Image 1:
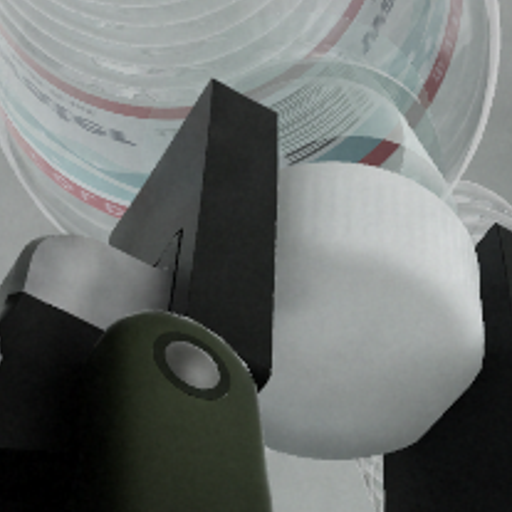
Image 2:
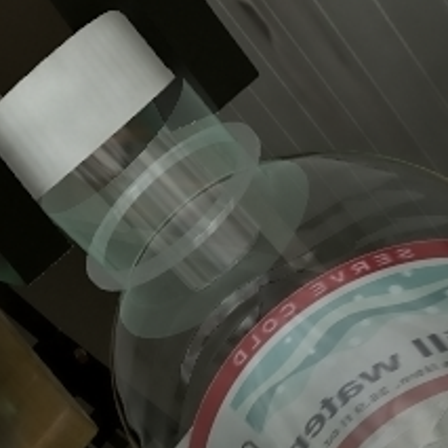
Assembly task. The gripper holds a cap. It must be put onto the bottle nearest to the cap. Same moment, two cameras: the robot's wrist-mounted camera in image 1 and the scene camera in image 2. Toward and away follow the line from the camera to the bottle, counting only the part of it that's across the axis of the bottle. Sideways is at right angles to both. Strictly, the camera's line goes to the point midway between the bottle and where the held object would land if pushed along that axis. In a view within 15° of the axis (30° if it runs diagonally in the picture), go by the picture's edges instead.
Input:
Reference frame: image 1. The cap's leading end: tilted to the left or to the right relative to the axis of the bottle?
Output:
right
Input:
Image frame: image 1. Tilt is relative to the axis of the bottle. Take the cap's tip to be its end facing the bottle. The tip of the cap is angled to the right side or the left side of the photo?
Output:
It is angled to the right side.
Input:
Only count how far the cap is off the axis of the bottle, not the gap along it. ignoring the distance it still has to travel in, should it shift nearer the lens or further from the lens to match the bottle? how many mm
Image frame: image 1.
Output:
nearer the lens, 3 mm
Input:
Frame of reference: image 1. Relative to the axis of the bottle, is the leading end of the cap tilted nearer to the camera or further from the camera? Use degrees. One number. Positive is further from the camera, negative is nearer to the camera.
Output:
-1
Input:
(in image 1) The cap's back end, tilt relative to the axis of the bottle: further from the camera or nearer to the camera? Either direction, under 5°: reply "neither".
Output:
neither
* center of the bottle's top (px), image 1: (310, 192)
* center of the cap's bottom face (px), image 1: (332, 280)
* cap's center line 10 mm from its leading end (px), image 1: (331, 352)
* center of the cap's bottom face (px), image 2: (91, 149)
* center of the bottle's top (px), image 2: (163, 201)
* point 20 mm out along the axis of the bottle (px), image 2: (60, 91)
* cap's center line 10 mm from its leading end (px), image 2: (41, 88)
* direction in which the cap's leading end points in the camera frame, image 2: [0.65, 0.74, 0.16]
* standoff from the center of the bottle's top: 0.011 m
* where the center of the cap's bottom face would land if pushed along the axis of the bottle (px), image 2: (146, 207)
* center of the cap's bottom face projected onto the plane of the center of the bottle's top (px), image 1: (305, 220)
